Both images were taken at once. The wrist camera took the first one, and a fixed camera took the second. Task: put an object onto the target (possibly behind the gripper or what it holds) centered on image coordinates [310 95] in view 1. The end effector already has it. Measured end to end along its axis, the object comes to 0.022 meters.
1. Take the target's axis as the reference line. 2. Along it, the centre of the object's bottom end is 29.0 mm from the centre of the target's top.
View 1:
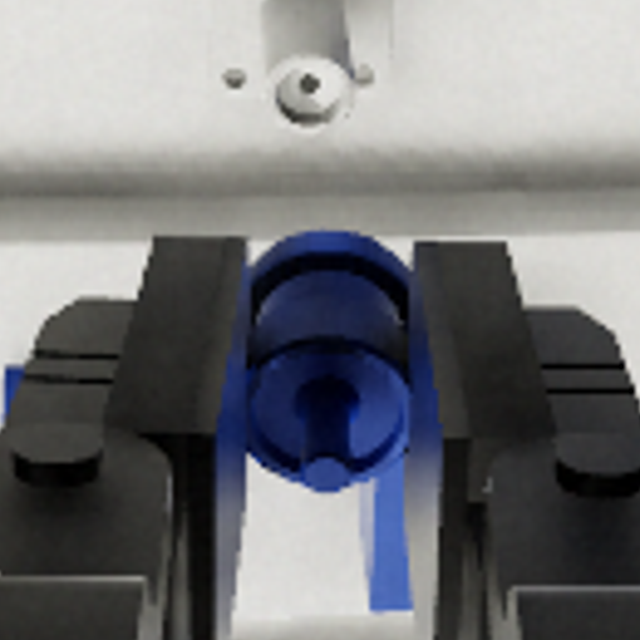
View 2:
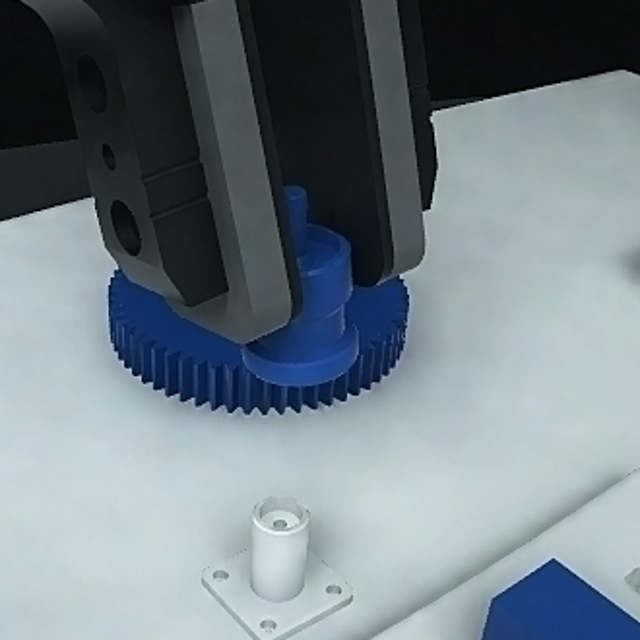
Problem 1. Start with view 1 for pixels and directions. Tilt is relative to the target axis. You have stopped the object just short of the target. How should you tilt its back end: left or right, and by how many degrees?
Right, 4°

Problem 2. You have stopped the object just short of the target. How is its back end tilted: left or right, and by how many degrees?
Left, 4°

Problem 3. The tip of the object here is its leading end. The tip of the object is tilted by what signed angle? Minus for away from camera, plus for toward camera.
-4°

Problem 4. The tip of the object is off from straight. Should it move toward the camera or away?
toward

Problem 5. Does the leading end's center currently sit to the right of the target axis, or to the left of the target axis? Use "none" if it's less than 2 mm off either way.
none

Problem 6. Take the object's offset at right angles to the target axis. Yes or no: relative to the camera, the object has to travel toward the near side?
Yes

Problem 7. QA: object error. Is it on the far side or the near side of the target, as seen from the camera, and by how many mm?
Far side, 2.5 mm
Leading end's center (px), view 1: [328, 307]
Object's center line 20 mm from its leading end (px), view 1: [326, 455]
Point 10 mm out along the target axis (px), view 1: [317, 153]
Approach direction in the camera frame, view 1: [-0.08, -0.44, 0.90]
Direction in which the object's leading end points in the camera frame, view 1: [0.00, -0.38, 0.93]
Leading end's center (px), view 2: [300, 355]
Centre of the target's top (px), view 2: [280, 513]
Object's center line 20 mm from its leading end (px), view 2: [291, 210]
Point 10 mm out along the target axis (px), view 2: [283, 459]
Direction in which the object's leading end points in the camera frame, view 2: [0.06, 0.86, 0.51]
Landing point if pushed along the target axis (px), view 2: [290, 523]
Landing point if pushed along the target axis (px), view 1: [306, 121]
